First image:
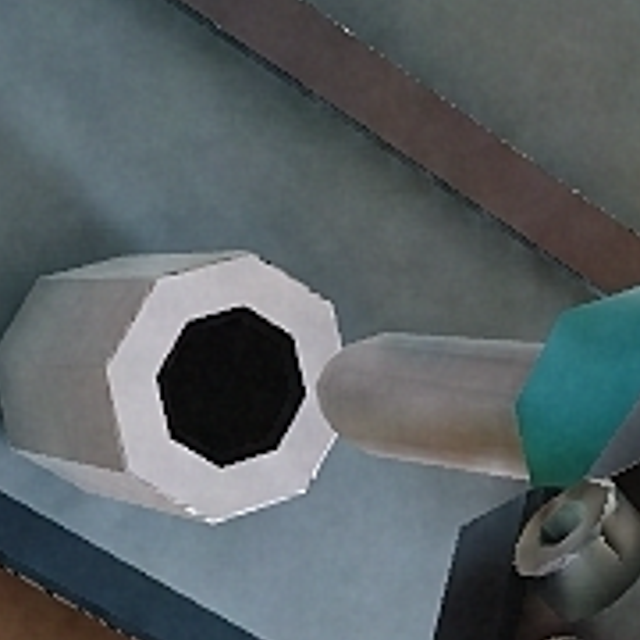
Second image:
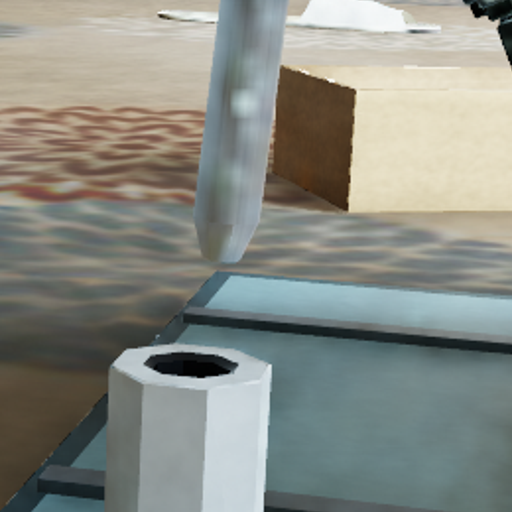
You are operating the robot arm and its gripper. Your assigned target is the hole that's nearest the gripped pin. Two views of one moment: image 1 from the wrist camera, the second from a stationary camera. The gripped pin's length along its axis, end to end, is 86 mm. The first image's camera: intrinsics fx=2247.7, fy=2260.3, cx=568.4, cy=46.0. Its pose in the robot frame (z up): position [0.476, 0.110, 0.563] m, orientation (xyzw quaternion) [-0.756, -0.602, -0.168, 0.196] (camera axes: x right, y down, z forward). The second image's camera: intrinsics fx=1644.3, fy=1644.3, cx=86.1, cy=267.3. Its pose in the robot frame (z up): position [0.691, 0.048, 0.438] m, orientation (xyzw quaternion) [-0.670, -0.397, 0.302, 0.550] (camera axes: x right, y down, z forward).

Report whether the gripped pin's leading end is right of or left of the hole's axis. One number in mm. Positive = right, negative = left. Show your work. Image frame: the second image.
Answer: Leading end at (220, 259), hole at (191, 364)
Gap along the axis ≈ 15.3 mm
Pushed straight in, it lands at (215, 362)
Its miss has a component of 24.5 px right
Scale that way ≈ 6.94 px/mm
Offset = 24.5 / 6.94 = 3.5 mm
Answer: +3.5
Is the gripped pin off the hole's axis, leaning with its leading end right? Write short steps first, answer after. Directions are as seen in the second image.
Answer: Leading end at (220, 259)
30 mm back along its center line: (248, 49)
If it were straight, that would be at (231, 48)
The difference has a component of 16.7 px right
At about 7.21 px/mm, that's 16.7 / 7.21 = 2.3 mm
Its rear end leans asin(2.3 / 30) = 4° that way, so its leading end points left
Answer: No
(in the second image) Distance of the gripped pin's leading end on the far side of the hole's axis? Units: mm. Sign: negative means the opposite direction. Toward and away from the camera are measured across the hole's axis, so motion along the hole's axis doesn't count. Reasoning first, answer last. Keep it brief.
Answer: The second image: leading end at (220, 259), hole at (191, 364)
The first image: leading end at (342, 389), hole at (232, 386)
Let g be the gap along the axis, d the offset away from the second image's camera, and s the offset to the right in the second image
s ≈ 3.5 mm
In the second image it looks 15.1 mm out along the axis: 0.96 g + 0.27 d = 15.1
In the first image it looks -0.6 mm across the axis (down is positive): -0.97 d + 0.24 s = -0.6
Solving: g = 15.3 mm, d = 1.5 mm
Answer: +1.5
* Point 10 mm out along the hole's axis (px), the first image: (275, 390)
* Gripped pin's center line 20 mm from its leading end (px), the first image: (467, 403)
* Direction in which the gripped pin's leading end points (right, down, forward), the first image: [-0.55, 0.07, 0.83]
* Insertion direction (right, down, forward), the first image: [-0.49, 0.09, 0.87]
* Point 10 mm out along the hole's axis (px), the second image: (194, 297)
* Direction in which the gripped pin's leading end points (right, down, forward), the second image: [-0.11, 0.97, 0.21]
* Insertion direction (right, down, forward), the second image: [-0.03, 0.98, 0.21]
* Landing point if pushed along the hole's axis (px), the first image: (273, 382)
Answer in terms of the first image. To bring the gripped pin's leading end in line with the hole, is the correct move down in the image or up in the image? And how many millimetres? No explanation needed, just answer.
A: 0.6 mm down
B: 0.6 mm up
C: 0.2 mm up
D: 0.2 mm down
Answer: A
